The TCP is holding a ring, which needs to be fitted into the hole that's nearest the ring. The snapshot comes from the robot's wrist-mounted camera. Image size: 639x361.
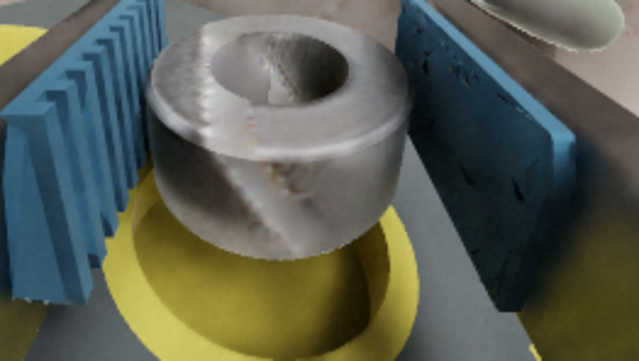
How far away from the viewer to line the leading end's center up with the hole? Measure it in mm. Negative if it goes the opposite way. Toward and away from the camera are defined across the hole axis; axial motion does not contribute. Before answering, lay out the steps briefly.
Leading end at (275, 148), hole at (264, 213)
Gap along the axis ≈ 8.2 mm
Pushed straight in, it lands at (266, 184)
Its miss has a component of 27.6 px away from the viewer
Scale that way ≈ 4.09 px/mm
Offset = 27.6 / 4.09 = 6.7 mm
=> -6.7

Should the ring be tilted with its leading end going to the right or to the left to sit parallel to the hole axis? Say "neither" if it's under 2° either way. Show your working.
Leading end at (275, 148)
10 mm back along its center line: (277, 102)
If it were straight, that would be at (289, 101)
The difference has a component of 10.6 px to the left
At about 5.78 px/mm, that's 10.6 / 5.78 = 1.8 mm
Its back end leans asin(1.8 / 10) = 10° that way, so its leading end points to the right
=> left

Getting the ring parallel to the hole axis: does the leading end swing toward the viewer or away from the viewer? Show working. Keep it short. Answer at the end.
Leading end at (275, 148)
10 mm back along its center line: (277, 102)
If it were straight, that would be at (289, 101)
The difference has a component of 3.2 px toward the viewer
At about 2.92 px/mm, that's 3.2 / 2.92 = 1.1 mm
Its back end leans asin(1.1 / 10) = 6° that way, so its leading end points away from the viewer
=> toward

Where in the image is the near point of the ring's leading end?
(247, 259)

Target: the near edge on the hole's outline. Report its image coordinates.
(227, 349)

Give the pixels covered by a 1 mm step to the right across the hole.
5.9
